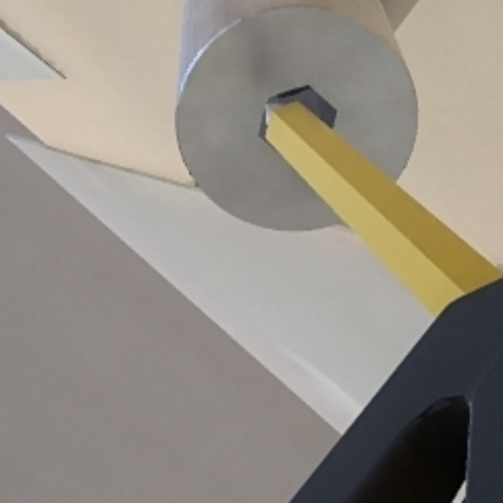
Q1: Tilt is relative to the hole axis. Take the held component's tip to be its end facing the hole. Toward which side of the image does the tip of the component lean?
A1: Left
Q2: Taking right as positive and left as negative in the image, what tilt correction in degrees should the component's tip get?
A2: 11°
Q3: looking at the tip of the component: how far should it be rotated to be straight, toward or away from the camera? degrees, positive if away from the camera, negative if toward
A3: -8°
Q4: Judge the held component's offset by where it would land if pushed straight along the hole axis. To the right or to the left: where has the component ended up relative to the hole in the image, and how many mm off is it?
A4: To the left, 4.1 mm
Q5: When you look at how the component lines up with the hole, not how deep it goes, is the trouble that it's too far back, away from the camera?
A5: No
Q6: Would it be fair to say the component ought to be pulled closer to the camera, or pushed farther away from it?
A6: pushed
